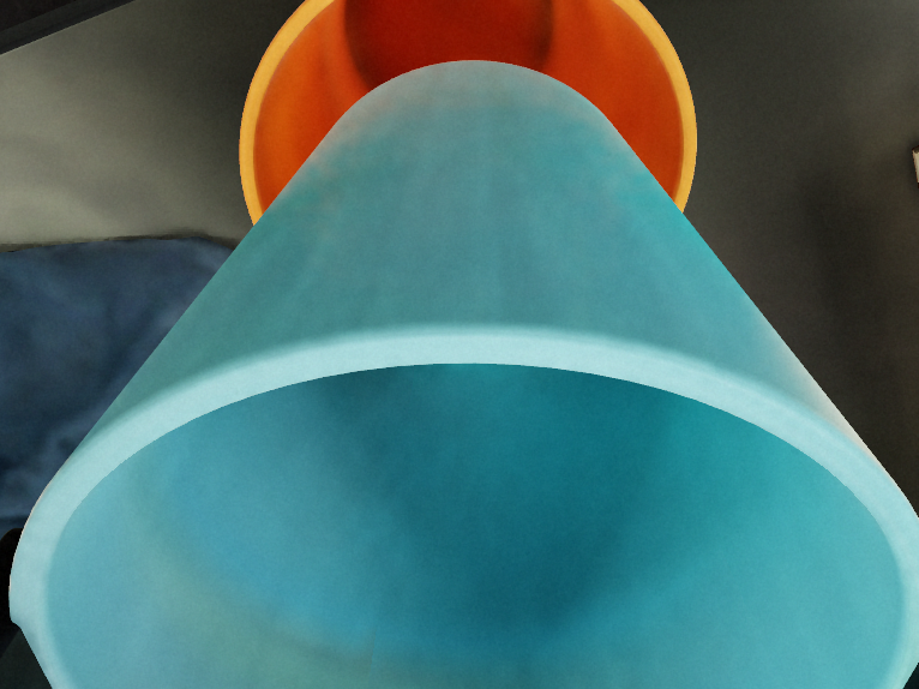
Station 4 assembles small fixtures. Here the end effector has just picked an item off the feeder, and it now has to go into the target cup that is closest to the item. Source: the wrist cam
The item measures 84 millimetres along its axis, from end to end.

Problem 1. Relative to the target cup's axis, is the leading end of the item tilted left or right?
right
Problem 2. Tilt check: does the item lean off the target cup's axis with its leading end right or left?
right
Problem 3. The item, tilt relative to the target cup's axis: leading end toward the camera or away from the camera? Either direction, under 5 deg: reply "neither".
neither
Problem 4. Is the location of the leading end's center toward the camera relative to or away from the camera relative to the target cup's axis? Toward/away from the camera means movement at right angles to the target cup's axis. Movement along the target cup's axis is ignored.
away
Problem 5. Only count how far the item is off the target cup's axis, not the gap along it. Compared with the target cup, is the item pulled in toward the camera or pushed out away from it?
Pushed out
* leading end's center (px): [472, 222]
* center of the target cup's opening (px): [471, 181]
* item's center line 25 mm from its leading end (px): [472, 308]
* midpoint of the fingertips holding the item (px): [472, 540]
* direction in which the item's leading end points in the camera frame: [0.02, -0.61, 0.79]
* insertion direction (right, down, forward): [-0.05, -0.63, 0.78]
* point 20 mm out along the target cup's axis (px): [479, 243]
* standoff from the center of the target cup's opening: 8.9 mm
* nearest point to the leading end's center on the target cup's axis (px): [474, 207]
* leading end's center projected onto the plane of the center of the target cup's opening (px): [469, 196]
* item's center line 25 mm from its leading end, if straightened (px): [484, 312]
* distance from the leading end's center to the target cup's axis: 2.9 mm
